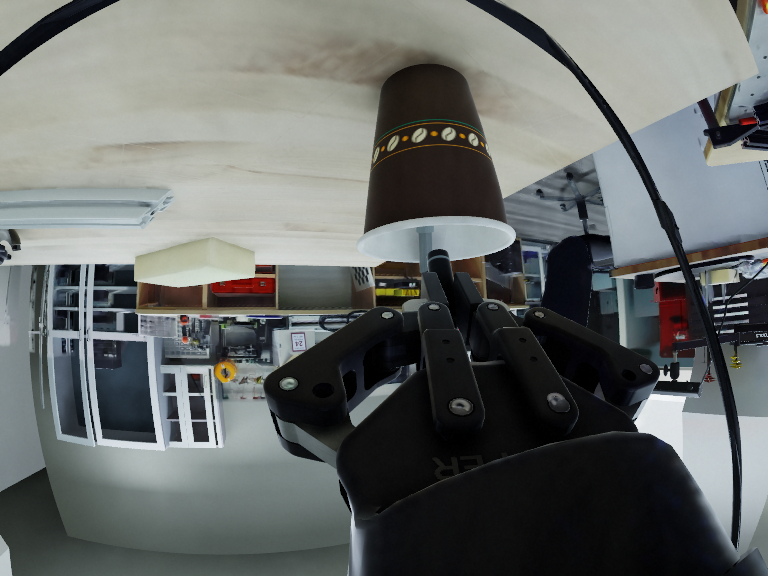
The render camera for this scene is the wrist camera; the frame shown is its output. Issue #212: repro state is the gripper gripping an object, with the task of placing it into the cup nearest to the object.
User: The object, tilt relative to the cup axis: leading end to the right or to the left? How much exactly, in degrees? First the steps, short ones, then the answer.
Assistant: Leading end at [437, 255]
20 mm back along its center line: [442, 285]
If it were straight, that would be at [439, 290]
The difference has a component of 2.5 px to the right
At about 1.83 px/mm, that's 2.5 / 1.83 = 1.4 mm
Its rear end leans asin(1.4 / 20) = 4° that way, so its leading end points to the left
Final answer: 4° left

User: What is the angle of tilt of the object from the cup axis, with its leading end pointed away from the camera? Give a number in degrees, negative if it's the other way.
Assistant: 24
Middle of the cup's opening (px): [436, 247]
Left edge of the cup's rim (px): [363, 252]
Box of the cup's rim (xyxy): [362, 225, 510, 261]
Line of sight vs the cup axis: 77°
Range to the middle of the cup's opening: 18.5 cm
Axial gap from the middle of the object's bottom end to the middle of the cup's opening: 3.8 mm
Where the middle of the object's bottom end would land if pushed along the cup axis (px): [437, 248]
